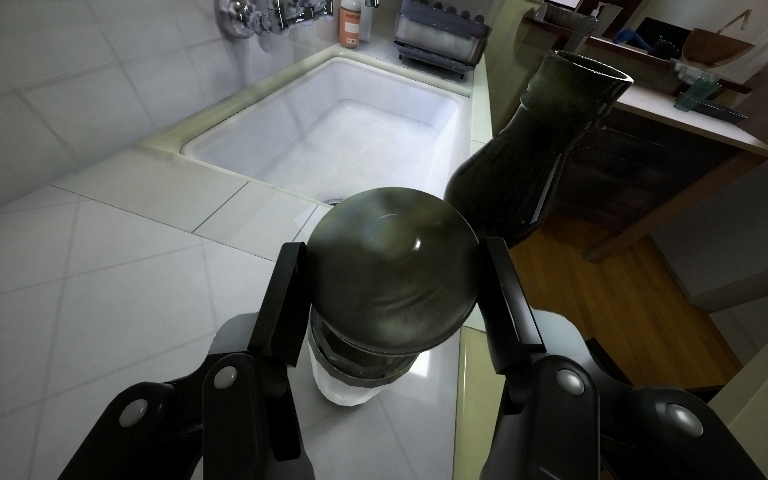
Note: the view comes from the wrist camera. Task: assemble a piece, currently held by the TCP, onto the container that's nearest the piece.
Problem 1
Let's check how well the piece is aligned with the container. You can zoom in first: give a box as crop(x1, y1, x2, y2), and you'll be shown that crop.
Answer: crop(230, 120, 540, 430)
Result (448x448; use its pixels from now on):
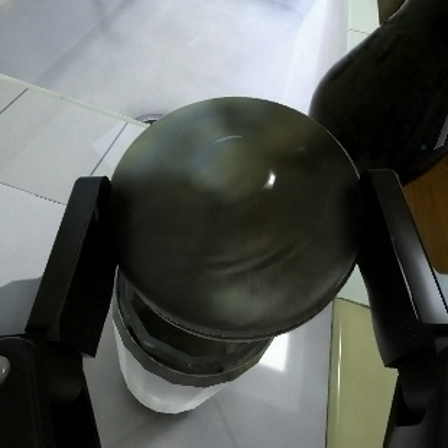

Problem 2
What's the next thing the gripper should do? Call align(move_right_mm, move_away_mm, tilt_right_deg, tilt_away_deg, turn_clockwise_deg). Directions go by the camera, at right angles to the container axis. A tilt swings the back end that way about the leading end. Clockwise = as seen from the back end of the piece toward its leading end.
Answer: align(-1.3, -3.3, 11, 11, 0)

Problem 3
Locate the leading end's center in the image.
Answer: (234, 211)

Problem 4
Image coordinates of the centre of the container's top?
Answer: (207, 268)

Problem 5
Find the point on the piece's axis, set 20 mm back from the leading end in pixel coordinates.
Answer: (233, 174)

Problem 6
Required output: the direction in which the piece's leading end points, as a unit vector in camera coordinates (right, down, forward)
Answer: [0.05, 0.54, 0.84]

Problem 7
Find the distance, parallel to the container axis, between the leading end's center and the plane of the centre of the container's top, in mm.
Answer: 35.0 mm

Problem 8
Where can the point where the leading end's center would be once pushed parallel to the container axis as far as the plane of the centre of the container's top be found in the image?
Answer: (213, 262)
